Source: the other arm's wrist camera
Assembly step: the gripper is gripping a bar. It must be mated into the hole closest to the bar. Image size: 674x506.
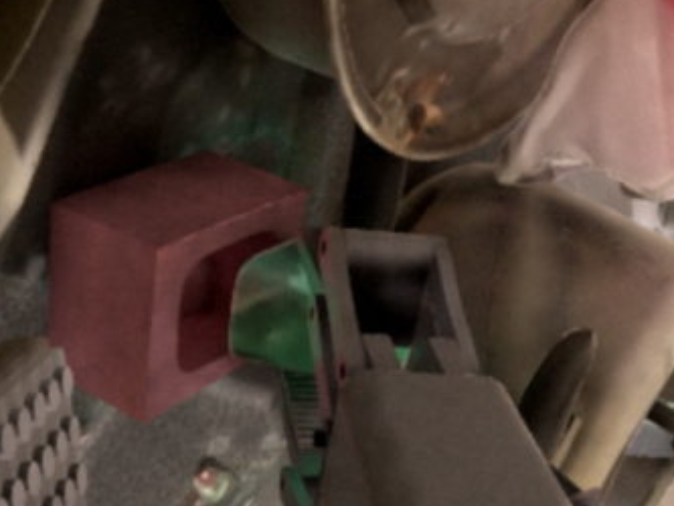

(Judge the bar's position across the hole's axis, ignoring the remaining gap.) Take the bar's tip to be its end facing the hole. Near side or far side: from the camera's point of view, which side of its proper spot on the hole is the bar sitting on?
Far side

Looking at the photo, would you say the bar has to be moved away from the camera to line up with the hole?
No

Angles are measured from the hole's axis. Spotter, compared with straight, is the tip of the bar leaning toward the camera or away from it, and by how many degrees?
Away from the camera, 2°

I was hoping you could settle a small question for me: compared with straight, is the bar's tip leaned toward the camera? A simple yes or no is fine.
No

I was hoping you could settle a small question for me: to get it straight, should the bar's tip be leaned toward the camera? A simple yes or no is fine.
Yes

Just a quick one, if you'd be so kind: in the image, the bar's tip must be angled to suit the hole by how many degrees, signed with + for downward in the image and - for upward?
+2°

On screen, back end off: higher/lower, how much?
Lower, 2°

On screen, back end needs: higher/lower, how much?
Higher, 2°

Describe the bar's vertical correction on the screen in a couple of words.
Move it down

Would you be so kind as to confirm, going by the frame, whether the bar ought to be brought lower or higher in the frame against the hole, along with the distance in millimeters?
Lower, 9 mm

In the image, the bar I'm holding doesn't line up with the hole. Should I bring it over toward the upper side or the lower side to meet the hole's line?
lower
